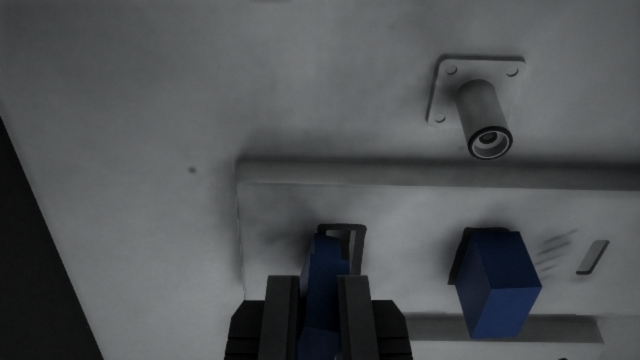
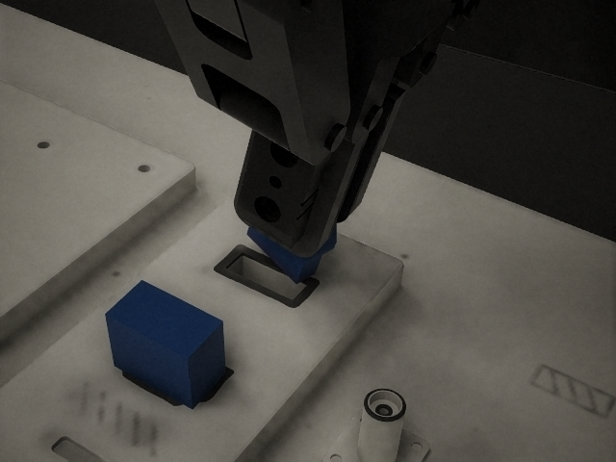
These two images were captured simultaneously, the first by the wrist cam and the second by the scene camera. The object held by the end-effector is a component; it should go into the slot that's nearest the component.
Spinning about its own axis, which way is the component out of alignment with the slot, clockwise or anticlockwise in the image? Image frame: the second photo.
It's out clockwise.
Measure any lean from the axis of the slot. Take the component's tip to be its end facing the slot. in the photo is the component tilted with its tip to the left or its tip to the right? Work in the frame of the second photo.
left
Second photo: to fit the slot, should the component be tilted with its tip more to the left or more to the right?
right
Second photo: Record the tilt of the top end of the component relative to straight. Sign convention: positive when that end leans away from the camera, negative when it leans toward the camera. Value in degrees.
-7°
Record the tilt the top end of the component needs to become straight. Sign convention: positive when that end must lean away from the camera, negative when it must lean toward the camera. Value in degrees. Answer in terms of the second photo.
7°
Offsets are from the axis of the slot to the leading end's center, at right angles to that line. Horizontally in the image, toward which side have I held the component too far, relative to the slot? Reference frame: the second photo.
The right.
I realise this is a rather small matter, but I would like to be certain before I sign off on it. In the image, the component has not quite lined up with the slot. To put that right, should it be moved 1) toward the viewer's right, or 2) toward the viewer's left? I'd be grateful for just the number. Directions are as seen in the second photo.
2
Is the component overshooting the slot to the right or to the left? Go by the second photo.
right
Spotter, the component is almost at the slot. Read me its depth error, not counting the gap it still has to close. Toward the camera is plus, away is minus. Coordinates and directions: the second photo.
-5 mm
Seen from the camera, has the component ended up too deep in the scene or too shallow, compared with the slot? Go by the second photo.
Too deep
